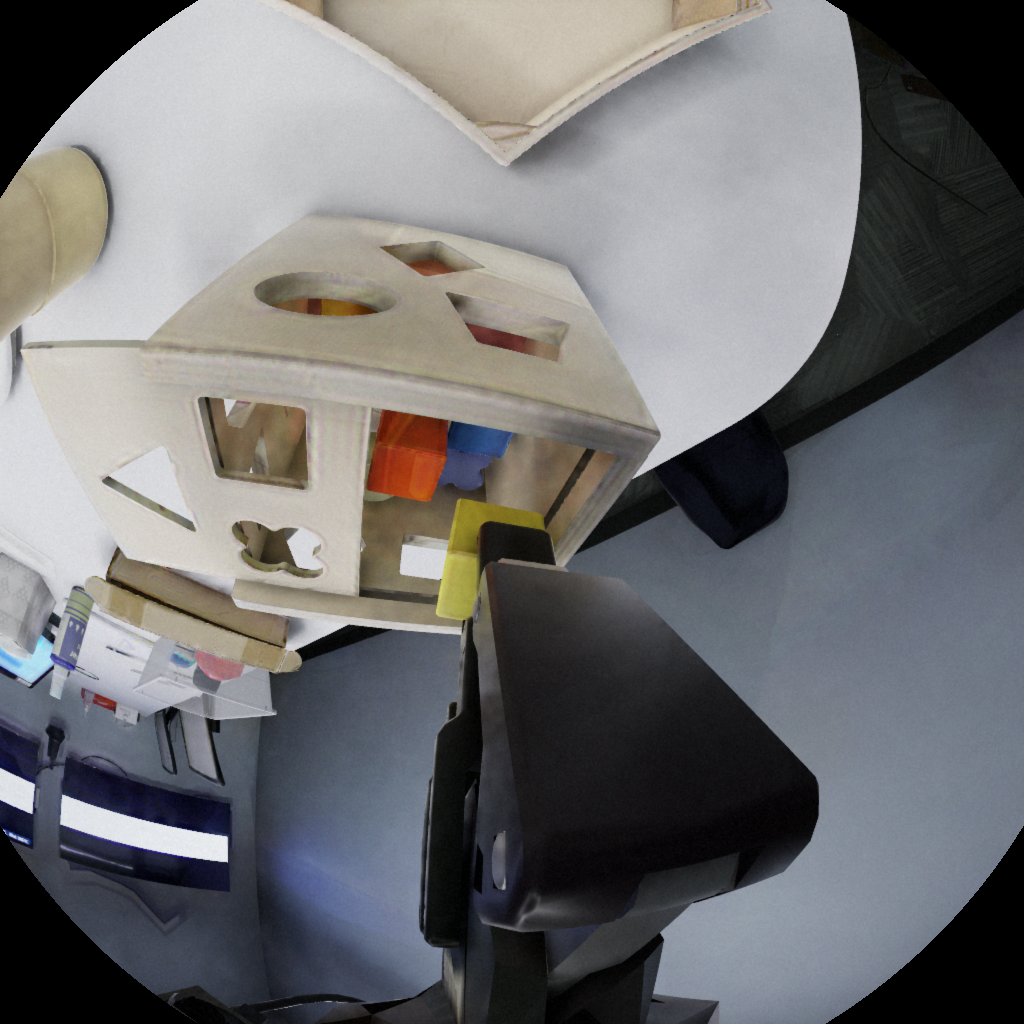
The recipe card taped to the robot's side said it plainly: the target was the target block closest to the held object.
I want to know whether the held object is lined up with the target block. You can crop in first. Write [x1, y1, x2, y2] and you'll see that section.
[320, 340, 570, 590]
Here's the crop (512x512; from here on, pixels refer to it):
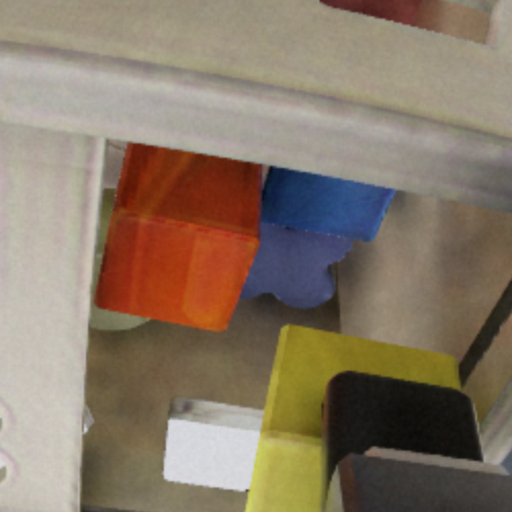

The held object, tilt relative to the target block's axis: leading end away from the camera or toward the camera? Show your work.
If it were straight, the held object would be seen about 56° from end-on
It's seen about 39° from end-on
Its back end leans 56 - 39 = 17° toward the camera, so its leading end points away from the camera
Answer: Away

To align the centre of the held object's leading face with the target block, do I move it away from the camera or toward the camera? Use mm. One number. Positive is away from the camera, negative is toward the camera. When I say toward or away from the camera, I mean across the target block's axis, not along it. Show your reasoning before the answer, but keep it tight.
Leading end at x=352, y=406, target block at x=331, y=188
Gap along the axis ≈ 59.7 mm
Pushed straight on, it lands at x=337, y=183
Its miss has a component of 4.4 px toward the camera
Scale that way ≈ 3.4 px/mm
Offset = 4.4 / 3.4 = 1.3 mm
Answer: 1.3

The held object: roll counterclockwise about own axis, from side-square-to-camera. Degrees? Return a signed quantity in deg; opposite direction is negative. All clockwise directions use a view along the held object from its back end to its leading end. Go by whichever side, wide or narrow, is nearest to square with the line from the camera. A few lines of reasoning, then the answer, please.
Across its leading end, its midline runs from x=268, y=390 to x=435, y=421
Square to the camera, that would run from x=267, y=400 to x=438, y=411
So it's rolled about 9° clockwise
Answer: -9

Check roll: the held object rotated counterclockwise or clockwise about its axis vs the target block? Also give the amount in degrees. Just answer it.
Counterclockwise, 5°

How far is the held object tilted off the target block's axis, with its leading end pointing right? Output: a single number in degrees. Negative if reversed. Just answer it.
5

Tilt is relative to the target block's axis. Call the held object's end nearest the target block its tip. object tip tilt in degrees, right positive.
5

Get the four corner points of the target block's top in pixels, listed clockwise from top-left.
x=283, y=123, x=416, y=152, x=372, y=245, x=251, y=223

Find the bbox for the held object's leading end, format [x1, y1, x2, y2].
[256, 319, 459, 481]

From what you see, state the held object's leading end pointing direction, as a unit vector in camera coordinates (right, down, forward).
[0.00, -0.58, 0.81]
